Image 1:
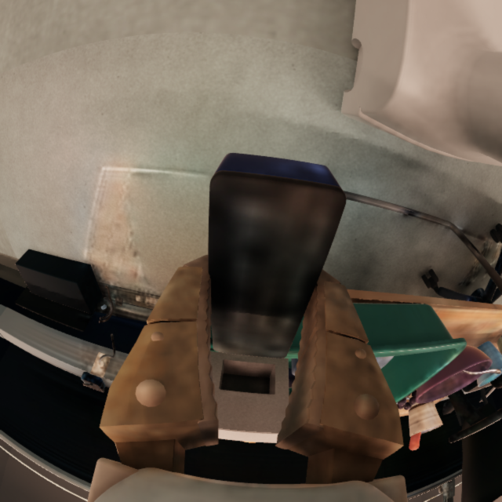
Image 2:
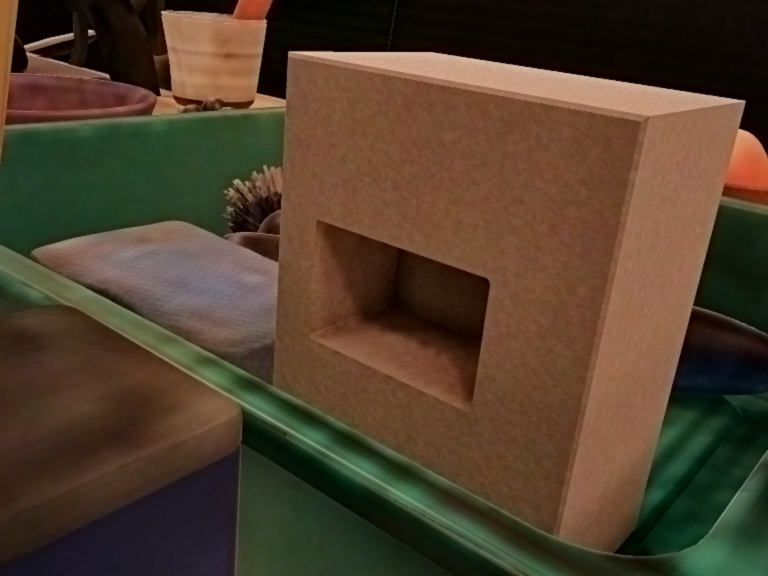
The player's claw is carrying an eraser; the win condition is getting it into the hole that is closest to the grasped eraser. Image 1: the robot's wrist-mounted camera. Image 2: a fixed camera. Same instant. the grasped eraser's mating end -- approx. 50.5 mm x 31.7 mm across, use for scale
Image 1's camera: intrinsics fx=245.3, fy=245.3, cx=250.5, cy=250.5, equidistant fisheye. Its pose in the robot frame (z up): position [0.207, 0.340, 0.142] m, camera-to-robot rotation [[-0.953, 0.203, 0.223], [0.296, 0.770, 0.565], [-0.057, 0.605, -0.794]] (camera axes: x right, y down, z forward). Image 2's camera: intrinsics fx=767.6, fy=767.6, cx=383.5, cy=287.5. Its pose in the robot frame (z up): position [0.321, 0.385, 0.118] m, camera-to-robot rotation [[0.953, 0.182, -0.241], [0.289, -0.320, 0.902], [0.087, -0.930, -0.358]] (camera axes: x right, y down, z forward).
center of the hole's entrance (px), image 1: (248, 376)
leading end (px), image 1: (250, 337)
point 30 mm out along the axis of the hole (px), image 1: (251, 363)
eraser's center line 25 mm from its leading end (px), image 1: (254, 317)
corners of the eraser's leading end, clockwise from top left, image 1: (221, 316), (283, 323), (284, 359), (214, 352)
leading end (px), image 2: (151, 431)
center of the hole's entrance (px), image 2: (389, 311)
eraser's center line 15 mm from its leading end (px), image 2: (67, 466)
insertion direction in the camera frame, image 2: [0.64, -0.22, 0.74]
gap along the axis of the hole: 68.2 mm
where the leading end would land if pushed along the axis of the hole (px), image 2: (402, 325)
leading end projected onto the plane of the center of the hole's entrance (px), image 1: (243, 374)

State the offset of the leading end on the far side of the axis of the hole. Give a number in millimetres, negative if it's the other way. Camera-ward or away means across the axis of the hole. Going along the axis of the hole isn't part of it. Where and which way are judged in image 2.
-2.2

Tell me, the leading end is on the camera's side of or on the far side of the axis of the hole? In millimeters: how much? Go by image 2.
2.2 mm to the camera's side

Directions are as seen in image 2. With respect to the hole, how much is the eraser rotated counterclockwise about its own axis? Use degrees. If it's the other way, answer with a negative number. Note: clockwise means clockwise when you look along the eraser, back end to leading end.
0

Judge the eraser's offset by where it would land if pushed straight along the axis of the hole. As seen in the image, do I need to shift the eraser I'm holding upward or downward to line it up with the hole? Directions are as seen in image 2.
upward

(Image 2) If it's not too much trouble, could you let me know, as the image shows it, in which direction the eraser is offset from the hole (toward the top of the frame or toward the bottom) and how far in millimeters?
Toward the bottom of the frame, 4.1 mm

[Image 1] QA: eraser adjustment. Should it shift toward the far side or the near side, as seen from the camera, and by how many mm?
Near side, 1.5 mm
